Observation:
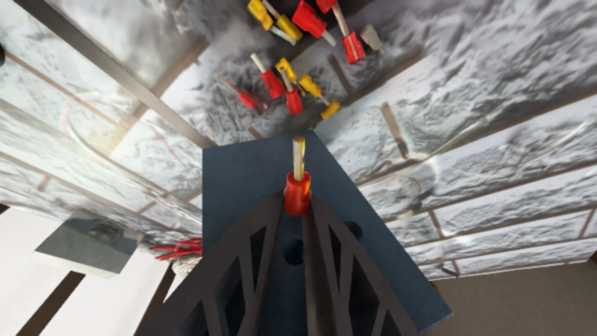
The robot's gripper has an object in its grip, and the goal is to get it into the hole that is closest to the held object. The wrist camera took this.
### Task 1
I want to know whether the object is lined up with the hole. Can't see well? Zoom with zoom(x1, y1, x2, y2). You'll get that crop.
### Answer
zoom(200, 120, 380, 300)
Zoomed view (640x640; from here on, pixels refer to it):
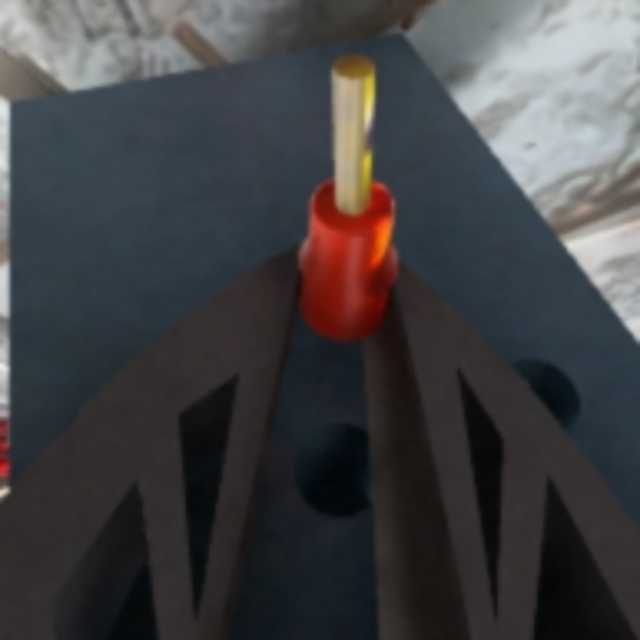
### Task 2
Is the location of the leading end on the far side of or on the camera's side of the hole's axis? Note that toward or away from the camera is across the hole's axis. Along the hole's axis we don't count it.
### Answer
Far side
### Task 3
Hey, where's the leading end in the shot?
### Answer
[345, 302]
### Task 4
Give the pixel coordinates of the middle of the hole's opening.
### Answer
[340, 467]
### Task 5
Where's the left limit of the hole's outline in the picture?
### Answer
[293, 465]
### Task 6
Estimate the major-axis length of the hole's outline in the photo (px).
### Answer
95
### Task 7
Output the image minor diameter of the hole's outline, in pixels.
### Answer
92
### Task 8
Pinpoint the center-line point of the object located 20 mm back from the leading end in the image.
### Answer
[354, 177]
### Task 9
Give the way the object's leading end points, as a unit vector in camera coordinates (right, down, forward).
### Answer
[-0.05, 0.72, 0.69]
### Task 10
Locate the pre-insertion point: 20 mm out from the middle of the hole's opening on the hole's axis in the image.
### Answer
[343, 388]
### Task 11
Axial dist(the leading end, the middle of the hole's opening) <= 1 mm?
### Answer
No
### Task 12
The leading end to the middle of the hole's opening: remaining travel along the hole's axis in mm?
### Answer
21 mm
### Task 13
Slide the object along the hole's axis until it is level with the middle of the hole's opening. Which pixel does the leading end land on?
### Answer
[341, 394]
